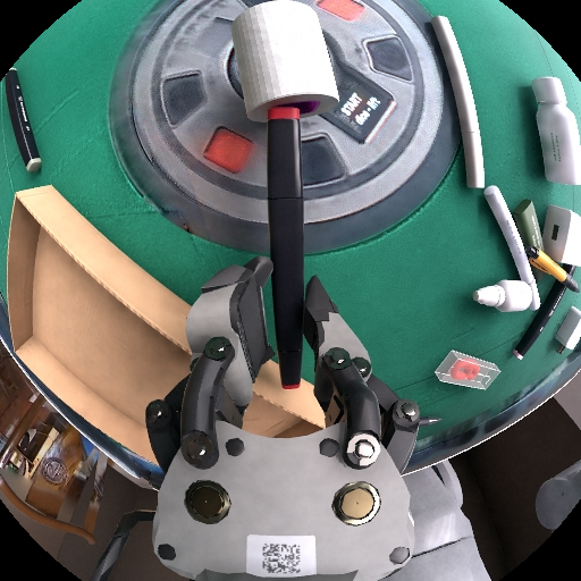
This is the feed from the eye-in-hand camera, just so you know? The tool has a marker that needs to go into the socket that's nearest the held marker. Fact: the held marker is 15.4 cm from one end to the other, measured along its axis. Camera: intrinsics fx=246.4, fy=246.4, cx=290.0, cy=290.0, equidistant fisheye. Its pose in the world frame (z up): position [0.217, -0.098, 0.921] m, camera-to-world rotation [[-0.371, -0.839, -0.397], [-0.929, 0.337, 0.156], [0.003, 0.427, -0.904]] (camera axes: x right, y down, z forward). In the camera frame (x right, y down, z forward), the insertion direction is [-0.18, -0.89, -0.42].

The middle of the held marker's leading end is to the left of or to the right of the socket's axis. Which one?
left

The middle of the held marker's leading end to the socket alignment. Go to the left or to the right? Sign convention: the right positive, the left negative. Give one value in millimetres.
4.3

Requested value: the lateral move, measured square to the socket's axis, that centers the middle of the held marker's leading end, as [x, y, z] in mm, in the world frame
[-0.9, -4.6, -6.7]

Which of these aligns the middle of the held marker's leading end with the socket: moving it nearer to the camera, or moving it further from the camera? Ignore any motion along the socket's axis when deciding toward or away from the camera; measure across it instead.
further

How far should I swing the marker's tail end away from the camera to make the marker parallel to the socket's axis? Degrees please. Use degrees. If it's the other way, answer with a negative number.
-4.7

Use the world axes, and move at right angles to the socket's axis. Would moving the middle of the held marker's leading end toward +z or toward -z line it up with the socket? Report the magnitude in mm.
-z, 6.7 mm

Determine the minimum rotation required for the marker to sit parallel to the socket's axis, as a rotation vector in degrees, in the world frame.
[1, 5, 9]

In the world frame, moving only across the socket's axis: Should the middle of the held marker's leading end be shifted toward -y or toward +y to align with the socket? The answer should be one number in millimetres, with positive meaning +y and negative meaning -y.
-4.6
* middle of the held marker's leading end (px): (282, 109)
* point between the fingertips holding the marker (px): (288, 288)
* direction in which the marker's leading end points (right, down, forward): [-0.02, -0.86, -0.51]
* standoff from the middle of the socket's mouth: 1.2 mm
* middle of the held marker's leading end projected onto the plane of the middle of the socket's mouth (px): (282, 106)
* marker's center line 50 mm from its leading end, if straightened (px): (304, 225)
